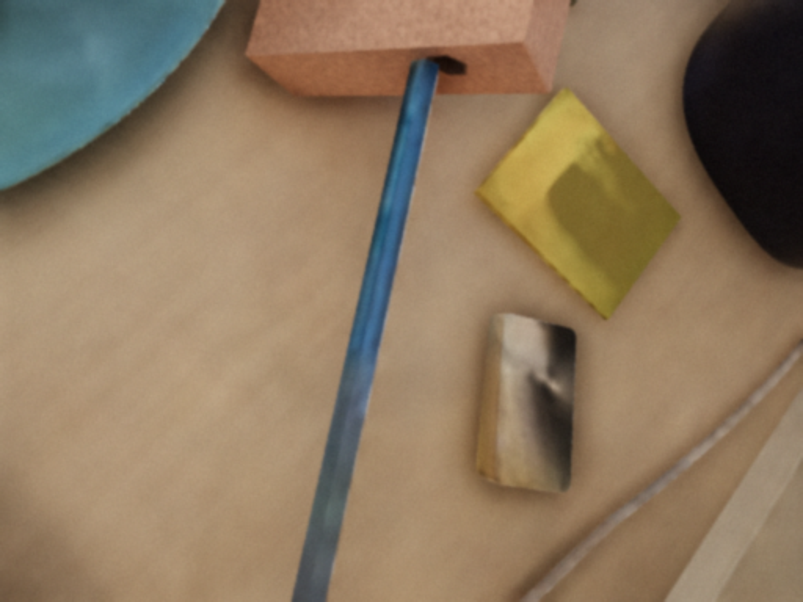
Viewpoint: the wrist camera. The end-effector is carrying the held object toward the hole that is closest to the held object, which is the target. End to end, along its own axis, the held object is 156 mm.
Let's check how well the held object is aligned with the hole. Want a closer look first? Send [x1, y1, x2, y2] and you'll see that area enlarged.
[340, 30, 500, 190]
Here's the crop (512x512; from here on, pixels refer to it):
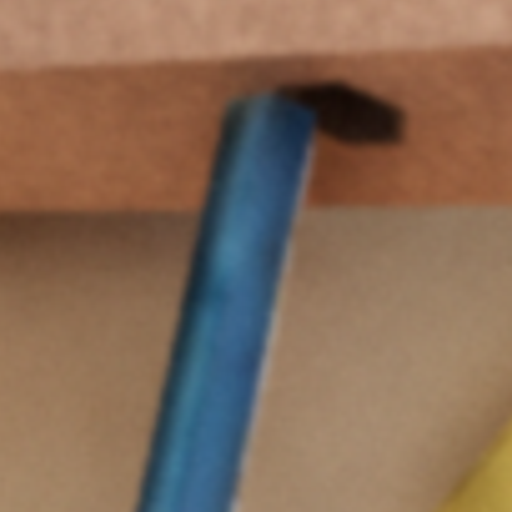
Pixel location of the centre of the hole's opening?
x=345, y=114
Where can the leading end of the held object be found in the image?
x=275, y=114
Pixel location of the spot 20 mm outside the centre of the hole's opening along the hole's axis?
x=286, y=359
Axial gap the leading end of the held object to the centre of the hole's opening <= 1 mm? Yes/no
Yes
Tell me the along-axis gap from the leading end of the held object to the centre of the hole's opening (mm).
0
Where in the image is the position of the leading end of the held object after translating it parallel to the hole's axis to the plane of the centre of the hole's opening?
x=277, y=109
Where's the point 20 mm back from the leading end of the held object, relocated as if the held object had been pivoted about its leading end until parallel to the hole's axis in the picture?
x=216, y=357
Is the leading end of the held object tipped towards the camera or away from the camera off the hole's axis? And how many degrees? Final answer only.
4 degrees away
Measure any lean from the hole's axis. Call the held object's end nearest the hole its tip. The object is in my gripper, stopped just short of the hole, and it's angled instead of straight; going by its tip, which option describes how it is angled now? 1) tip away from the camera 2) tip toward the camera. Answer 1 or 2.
1
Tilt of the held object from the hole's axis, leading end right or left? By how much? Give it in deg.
1 degree left
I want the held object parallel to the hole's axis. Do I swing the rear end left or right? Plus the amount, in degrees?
1 degree left
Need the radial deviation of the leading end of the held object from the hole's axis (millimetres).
5
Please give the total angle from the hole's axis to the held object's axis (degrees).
4
